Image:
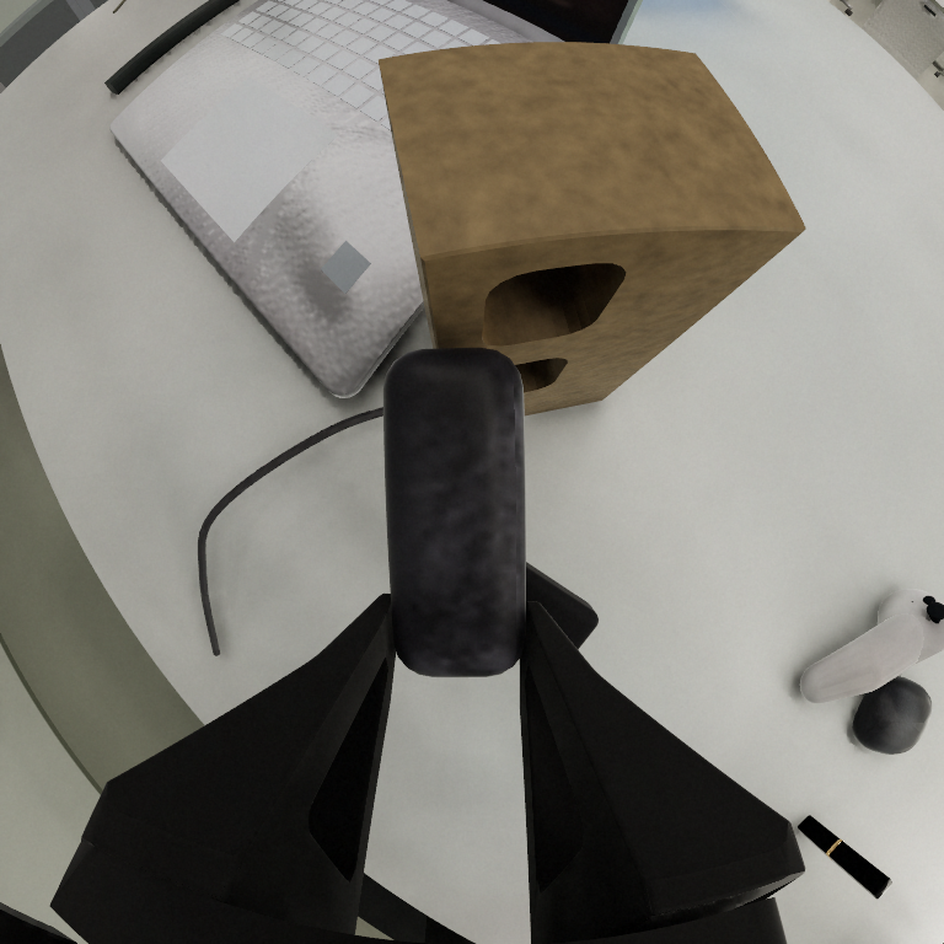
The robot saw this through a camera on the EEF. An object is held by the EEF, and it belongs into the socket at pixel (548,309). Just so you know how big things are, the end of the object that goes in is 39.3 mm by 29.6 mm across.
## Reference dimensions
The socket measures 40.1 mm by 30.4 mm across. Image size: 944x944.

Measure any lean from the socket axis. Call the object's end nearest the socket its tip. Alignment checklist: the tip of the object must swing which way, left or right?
left
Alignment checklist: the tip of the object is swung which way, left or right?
right
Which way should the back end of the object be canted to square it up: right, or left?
It should be canted right.
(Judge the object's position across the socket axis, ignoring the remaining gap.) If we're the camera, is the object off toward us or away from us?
away from us
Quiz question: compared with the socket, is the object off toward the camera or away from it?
Away from it
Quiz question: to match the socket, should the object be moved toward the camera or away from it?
Toward it
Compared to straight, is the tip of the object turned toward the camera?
Yes
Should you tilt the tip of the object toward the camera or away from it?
away
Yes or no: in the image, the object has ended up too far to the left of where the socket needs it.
Yes
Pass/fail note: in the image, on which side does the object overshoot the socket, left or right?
Left
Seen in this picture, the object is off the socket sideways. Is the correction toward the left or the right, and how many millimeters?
Toward the right, 23.8 mm
